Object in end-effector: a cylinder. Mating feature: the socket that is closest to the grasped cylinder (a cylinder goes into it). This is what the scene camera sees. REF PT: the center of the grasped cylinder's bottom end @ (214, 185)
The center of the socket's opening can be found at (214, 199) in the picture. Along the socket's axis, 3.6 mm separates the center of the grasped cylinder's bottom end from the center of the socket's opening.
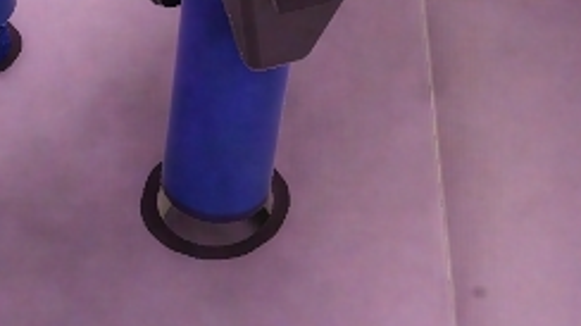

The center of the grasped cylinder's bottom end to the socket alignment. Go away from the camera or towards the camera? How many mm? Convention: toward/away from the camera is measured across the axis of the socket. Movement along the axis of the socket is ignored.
0.2 mm away
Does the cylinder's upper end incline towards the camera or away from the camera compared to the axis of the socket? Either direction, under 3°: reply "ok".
Away
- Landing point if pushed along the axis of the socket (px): (215, 200)
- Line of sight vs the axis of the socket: 37°
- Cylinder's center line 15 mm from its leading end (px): (224, 113)
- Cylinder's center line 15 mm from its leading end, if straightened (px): (211, 123)
